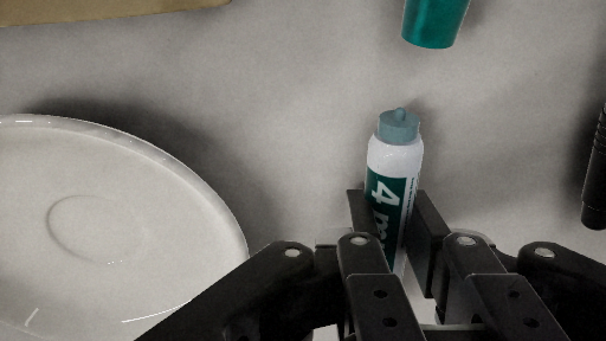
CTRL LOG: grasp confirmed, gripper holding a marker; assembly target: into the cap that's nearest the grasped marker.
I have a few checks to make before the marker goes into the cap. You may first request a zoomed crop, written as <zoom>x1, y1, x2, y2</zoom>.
<zoom>230, 0, 520, 290</zoom>
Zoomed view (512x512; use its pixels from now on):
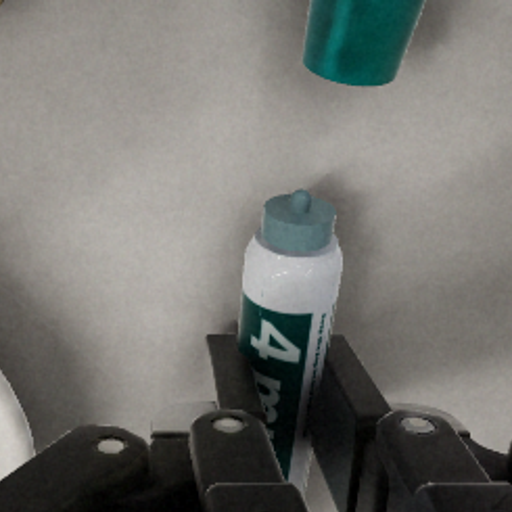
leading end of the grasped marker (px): (302, 189)
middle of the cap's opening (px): (348, 67)
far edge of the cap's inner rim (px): (352, 52)
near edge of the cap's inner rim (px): (345, 83)
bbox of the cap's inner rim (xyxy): [306, 50, 392, 85]
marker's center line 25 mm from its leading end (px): (286, 311)
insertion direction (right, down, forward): [0.09, -0.78, -0.62]
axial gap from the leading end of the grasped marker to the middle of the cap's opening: 0.0226 m
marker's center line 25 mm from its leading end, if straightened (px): (274, 302)
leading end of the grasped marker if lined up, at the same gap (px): (316, 192)
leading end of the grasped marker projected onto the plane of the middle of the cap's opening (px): (333, 64)

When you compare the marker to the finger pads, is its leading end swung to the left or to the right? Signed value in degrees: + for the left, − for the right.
0

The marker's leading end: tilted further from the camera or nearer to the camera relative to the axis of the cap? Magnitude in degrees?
5° further

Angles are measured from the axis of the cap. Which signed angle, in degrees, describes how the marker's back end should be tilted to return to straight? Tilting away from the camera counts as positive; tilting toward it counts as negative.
+5°
